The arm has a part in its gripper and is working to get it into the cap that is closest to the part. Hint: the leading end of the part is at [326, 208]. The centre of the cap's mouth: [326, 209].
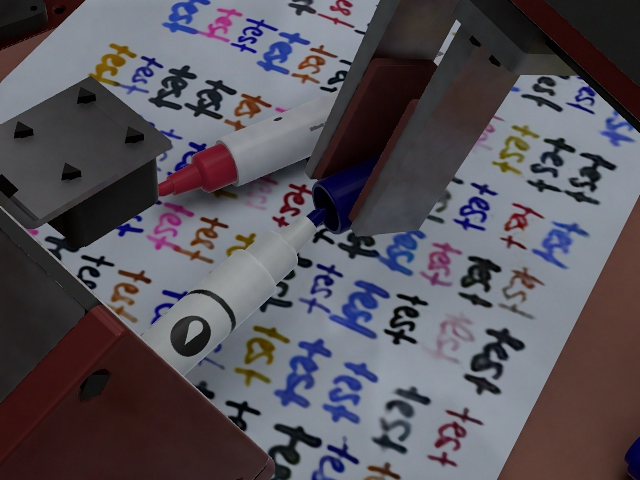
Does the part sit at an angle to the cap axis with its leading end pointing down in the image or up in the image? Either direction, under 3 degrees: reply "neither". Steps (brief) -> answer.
Leading end at [326, 208]
50 mm back along its center line: [195, 325]
If it were straight, that would be at [167, 279]
The difference has a component of 54.0 px down in the image
At about 3.72 px/mm, that's 54.0 / 3.72 = 14.5 mm
Its tail end leans asin(14.5 / 50) = 17° that way, so its leading end points up in the image
=> Up

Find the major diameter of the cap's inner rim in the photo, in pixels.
48 px

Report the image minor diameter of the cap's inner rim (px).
18 px

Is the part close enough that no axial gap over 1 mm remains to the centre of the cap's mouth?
Yes

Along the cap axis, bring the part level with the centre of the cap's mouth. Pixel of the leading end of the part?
[327, 208]

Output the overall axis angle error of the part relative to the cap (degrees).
17 degrees
